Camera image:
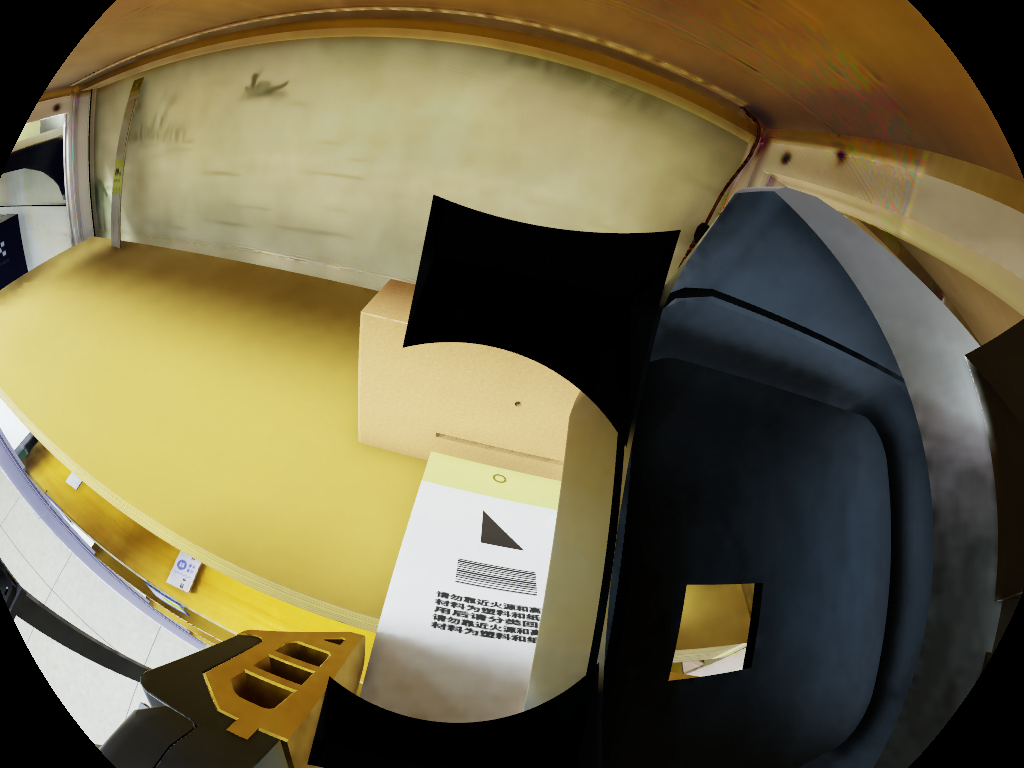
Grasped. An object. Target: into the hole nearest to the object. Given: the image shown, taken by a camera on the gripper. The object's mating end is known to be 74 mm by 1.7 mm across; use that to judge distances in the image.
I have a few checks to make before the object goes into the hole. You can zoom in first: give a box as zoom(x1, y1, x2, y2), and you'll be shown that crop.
zoom(230, 268, 730, 768)
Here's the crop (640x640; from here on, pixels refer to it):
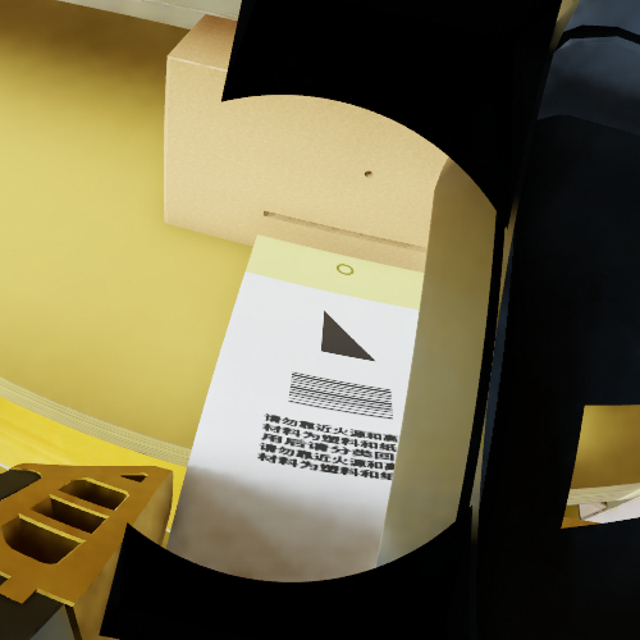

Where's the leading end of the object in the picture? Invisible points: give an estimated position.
(345, 256)

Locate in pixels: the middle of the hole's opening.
(347, 233)

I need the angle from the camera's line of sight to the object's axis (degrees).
35 deg

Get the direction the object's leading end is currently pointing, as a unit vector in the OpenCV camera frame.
[-0.01, -0.39, 0.92]

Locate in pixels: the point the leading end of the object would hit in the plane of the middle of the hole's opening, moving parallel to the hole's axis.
(348, 229)

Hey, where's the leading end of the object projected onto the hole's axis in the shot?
(344, 260)

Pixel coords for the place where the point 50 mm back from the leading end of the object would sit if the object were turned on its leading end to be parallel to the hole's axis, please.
(334, 362)

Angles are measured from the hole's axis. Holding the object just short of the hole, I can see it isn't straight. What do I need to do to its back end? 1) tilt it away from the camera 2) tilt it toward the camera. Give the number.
1

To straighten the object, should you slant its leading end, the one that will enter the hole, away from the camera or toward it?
toward

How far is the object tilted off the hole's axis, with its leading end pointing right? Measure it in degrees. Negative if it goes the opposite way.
-2

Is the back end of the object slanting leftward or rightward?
It slants rightward.

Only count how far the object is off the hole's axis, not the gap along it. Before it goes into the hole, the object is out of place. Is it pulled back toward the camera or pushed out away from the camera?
Pulled back

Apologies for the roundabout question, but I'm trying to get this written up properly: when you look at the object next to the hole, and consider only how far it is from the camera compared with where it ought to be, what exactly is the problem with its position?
It's too close to the camera
